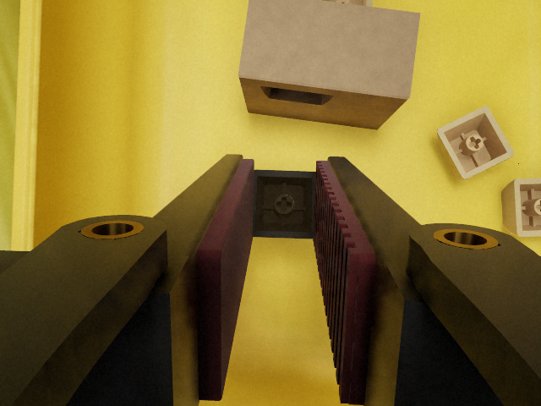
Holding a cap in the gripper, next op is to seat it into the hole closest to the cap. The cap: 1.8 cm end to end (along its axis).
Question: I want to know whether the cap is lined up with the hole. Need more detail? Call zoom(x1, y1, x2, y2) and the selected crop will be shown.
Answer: zoom(140, 0, 400, 260)
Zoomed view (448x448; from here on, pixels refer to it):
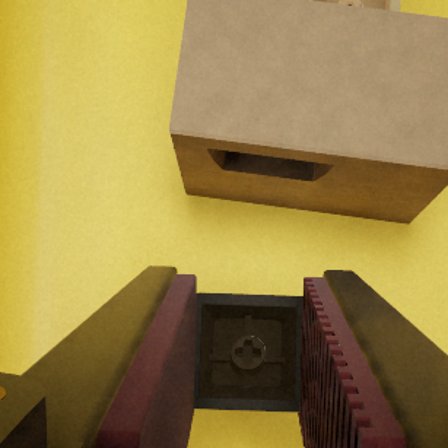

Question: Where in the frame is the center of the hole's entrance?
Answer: (269, 166)

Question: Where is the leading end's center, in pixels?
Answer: (249, 301)

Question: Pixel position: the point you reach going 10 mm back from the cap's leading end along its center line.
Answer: (247, 363)

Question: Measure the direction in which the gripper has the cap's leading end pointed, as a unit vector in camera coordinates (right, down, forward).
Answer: [0.03, -0.97, 0.24]

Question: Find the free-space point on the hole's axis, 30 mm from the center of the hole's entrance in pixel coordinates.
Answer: (243, 352)

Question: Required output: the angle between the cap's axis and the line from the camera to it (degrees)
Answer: 73

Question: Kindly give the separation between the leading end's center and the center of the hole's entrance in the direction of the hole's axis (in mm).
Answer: 21.9

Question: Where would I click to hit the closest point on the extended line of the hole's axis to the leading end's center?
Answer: (250, 301)

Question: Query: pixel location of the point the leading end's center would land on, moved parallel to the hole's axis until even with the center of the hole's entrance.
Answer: (267, 166)

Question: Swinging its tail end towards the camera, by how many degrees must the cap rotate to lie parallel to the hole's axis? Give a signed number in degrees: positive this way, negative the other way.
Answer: -11

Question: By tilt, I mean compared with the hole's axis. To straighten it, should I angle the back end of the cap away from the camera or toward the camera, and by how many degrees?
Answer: Away from the camera, 11 degrees

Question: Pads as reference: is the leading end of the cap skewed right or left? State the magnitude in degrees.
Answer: 0°

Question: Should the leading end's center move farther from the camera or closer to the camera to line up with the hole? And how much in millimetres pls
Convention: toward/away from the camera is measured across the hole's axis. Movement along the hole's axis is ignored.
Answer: 0.2 mm closer

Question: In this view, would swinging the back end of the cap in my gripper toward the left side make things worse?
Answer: No

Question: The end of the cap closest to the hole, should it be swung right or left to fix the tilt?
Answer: It should be swung right.
